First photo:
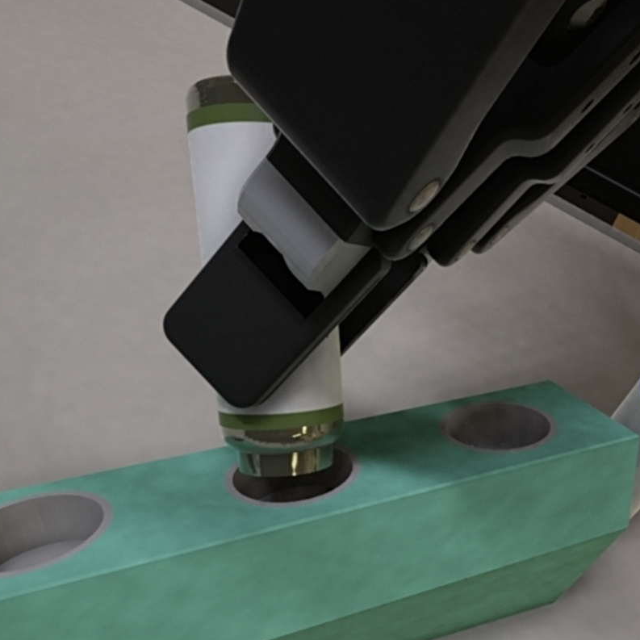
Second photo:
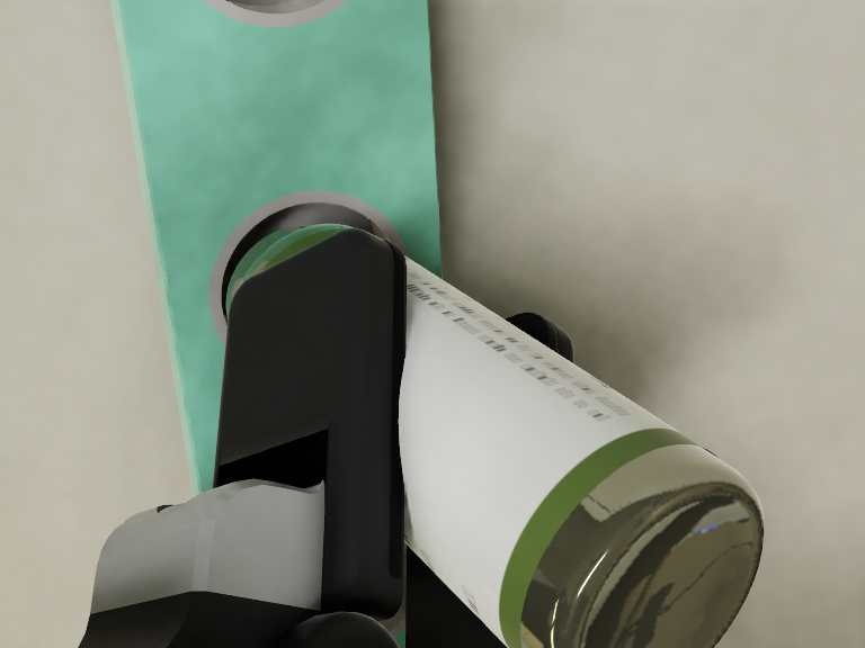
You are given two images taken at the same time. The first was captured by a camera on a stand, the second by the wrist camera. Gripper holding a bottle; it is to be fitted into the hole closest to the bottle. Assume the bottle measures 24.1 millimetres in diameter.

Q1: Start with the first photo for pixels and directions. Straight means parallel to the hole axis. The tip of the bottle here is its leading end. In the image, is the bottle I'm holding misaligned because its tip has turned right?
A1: No
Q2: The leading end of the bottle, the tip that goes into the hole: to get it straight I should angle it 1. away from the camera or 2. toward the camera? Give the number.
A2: 1
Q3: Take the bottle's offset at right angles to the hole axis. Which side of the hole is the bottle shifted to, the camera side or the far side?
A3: The camera side, 4 mm.
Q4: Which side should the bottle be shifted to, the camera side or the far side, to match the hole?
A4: The far side, 4 mm.
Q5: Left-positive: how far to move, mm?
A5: -1 mm
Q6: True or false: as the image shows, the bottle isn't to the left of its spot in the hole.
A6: False
